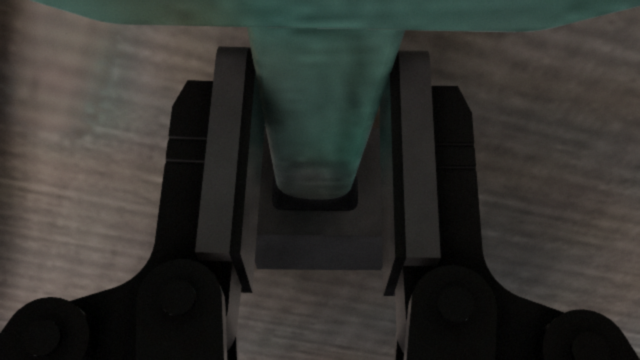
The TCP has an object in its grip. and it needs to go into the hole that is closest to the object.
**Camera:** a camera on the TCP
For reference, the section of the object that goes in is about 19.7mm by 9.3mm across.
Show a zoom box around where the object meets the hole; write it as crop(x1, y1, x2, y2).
crop(220, 30, 430, 240)
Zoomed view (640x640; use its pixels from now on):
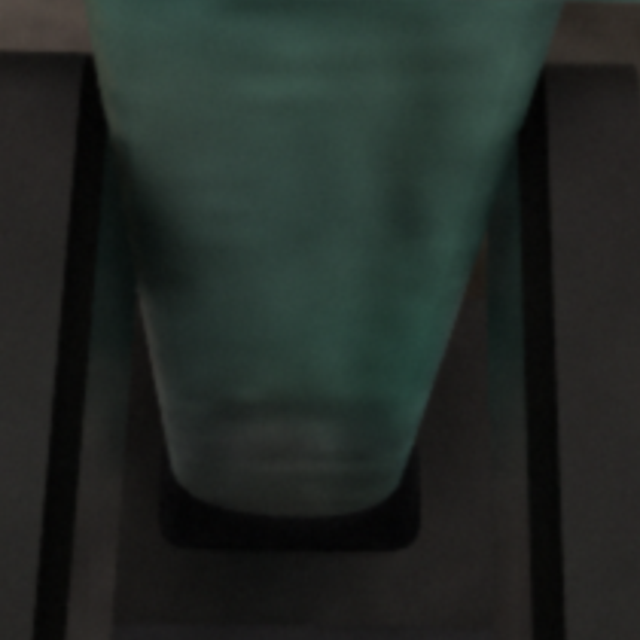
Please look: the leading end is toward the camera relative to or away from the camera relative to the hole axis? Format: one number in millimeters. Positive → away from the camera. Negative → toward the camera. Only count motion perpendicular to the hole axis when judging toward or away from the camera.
2
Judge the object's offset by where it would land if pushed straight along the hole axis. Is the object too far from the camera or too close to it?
Too far from the camera, by 2 mm.
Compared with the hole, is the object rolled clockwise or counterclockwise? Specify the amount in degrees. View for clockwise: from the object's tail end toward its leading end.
Clockwise, 1°
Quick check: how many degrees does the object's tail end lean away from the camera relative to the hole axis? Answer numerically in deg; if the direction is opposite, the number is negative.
0
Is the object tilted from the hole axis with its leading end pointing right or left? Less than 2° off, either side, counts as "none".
none
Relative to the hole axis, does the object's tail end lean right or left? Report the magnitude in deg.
Right, 1°
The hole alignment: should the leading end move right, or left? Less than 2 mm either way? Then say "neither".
neither
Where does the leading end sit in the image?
(288, 467)
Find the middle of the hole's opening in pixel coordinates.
(289, 488)
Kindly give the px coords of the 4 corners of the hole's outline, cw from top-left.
(161, 426), (419, 429), (420, 551), (157, 548)
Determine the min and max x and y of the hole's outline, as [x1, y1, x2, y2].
[157, 426, 420, 551]
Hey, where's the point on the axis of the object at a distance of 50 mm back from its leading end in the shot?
(306, 187)
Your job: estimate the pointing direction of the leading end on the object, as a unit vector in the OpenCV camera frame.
[-0.03, 0.34, 0.94]
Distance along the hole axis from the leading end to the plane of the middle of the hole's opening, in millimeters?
0 mm
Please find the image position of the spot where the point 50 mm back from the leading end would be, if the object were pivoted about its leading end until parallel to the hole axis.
(294, 188)
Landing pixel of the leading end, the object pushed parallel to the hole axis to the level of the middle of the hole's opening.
(288, 468)
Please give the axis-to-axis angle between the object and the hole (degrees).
1°
